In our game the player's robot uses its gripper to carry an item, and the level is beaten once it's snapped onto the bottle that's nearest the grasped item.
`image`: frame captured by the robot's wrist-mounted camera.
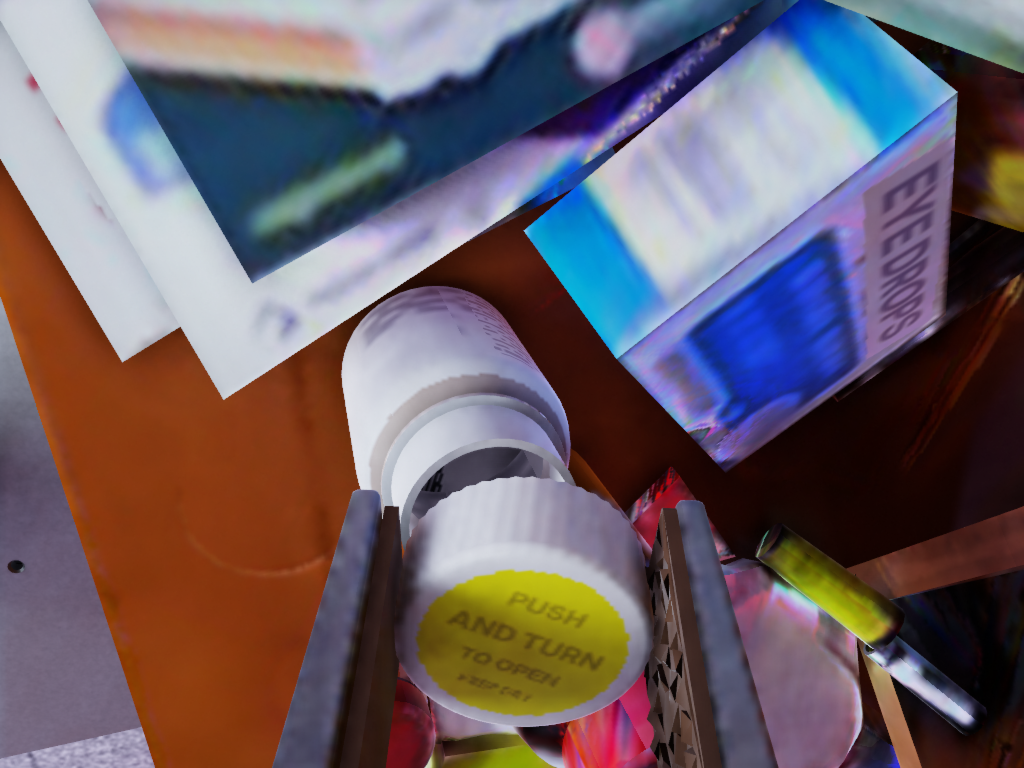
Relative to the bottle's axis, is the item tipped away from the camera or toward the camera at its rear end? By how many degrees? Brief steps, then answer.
Leading end at [523, 571]
10 mm back along its center line: [523, 620]
If it were straight, that would be at [540, 612]
The difference has a component of 2.9 px away from the camera
At about 5.33 px/mm, that's 2.9 / 5.33 = 0.5 mm
Its rear end leans asin(0.5 / 10) = 3° that way, so its leading end points toward the camera
So: Away, 3°
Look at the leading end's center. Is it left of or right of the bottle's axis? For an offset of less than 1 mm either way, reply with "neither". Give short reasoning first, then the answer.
Leading end at [523, 571], bottle at [491, 520]
Gap along the axis ≈ 14.7 mm
Pushed straight on, it lands at [502, 520]
Its miss has a component of 9.8 px right
Scale that way ≈ 5.92 px/mm
Offset = 9.8 / 5.92 = 1.7 mm
So: Right
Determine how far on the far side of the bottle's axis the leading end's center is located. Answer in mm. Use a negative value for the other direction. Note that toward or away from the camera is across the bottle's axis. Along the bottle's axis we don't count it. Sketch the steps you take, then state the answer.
Leading end at [523, 571], bottle at [491, 520]
Gap along the axis ≈ 14.7 mm
Pushed straight on, it lands at [502, 520]
Its miss has a component of 4.5 px away from the camera
Scale that way ≈ 4.88 px/mm
Offset = 4.5 / 4.88 = 0.9 mm
So: 0.9
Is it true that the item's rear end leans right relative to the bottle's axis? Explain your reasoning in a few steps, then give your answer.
Leading end at [523, 571]
10 mm back along its center line: [523, 620]
If it were straight, that would be at [540, 612]
The difference has a component of 19.6 px left
At about 6.9 px/mm, that's 19.6 / 6.9 = 2.8 mm
Its rear end leans asin(2.8 / 10) = 16° that way, so its leading end points right
So: No
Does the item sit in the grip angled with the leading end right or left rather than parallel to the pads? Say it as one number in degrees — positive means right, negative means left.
1
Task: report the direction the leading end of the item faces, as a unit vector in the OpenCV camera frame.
[0.02, -0.53, 0.85]
